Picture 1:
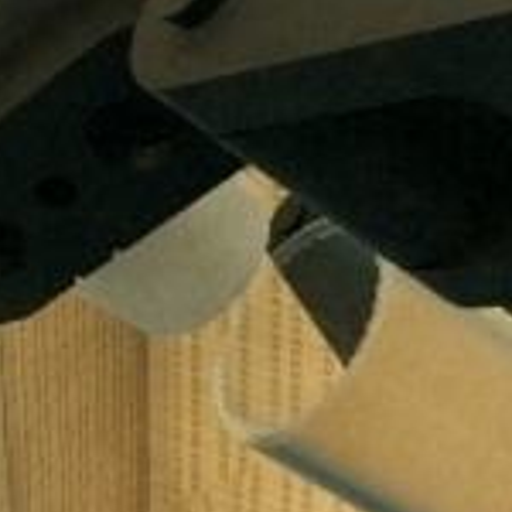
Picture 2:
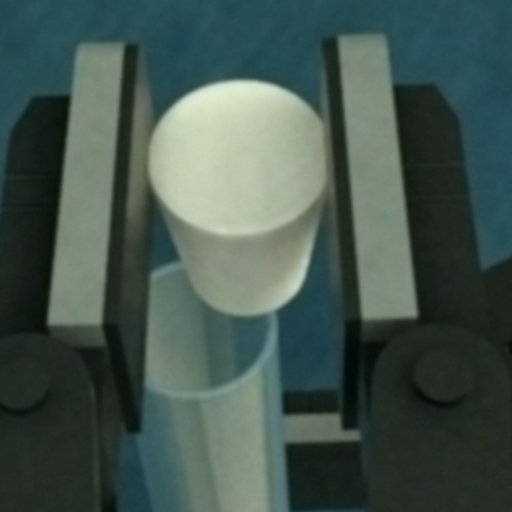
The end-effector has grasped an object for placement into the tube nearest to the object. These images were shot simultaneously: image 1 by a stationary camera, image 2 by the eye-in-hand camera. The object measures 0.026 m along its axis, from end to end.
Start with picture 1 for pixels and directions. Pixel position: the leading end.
(206, 265)
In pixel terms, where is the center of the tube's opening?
(294, 326)
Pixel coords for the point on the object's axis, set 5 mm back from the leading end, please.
(166, 233)
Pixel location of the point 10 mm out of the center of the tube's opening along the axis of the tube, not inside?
(203, 270)
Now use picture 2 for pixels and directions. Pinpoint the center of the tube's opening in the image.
(194, 324)
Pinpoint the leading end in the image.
(246, 264)
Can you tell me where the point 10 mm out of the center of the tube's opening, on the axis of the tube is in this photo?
(187, 280)
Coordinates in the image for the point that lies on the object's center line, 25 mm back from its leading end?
(239, 159)
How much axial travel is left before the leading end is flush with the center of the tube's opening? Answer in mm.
5.2 mm
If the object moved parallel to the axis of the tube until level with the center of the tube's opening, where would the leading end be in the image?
(248, 287)
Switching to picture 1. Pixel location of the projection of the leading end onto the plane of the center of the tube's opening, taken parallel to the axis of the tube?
(251, 293)
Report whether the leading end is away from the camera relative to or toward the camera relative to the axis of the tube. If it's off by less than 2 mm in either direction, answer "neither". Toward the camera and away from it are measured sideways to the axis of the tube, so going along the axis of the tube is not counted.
away
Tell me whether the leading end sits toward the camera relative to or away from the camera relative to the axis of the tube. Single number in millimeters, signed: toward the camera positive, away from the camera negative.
-8.9
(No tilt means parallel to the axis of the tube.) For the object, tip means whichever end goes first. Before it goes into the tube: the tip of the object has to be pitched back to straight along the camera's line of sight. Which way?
Toward the lens
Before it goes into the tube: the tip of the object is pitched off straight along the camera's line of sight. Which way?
Away from the lens
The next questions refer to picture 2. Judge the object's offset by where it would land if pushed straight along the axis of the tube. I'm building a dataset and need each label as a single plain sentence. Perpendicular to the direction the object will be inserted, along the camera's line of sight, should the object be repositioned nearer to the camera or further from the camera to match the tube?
It should be repositioned nearer to the camera.
